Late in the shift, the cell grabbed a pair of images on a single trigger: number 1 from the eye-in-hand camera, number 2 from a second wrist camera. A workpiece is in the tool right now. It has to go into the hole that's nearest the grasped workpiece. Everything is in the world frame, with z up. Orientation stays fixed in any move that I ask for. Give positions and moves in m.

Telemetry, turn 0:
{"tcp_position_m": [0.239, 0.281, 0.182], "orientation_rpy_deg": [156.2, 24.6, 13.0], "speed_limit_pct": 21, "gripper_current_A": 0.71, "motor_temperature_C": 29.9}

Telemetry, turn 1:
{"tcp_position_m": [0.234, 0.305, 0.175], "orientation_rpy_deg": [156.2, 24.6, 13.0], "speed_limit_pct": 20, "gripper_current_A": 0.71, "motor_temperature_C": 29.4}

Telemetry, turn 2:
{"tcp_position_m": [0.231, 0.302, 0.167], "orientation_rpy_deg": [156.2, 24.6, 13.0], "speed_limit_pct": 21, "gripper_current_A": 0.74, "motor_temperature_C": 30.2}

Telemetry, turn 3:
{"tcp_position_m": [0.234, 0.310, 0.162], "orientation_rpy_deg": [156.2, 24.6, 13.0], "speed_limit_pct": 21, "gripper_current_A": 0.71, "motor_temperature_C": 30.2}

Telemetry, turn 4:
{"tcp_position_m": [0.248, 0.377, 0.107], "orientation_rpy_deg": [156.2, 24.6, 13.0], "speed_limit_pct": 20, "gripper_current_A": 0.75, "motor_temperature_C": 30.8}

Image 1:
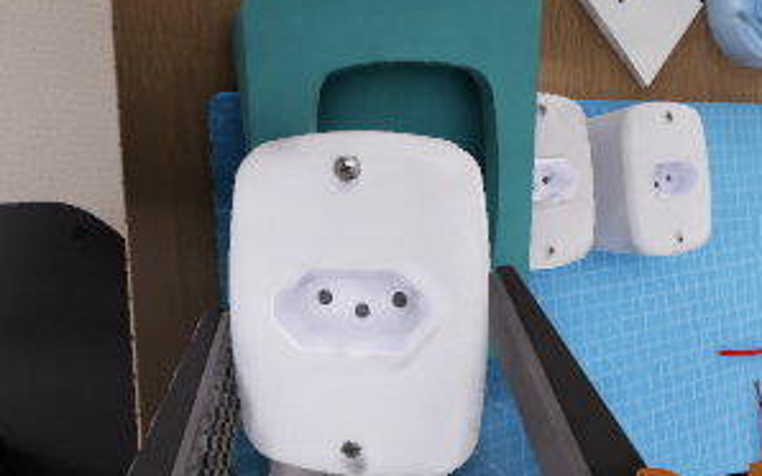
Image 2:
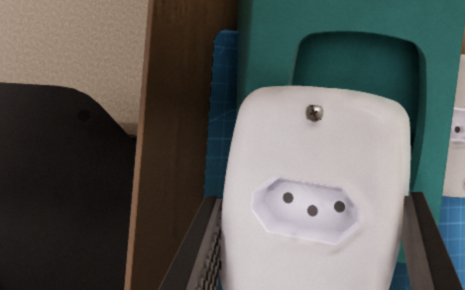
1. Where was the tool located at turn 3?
[0.234, 0.310, 0.162]
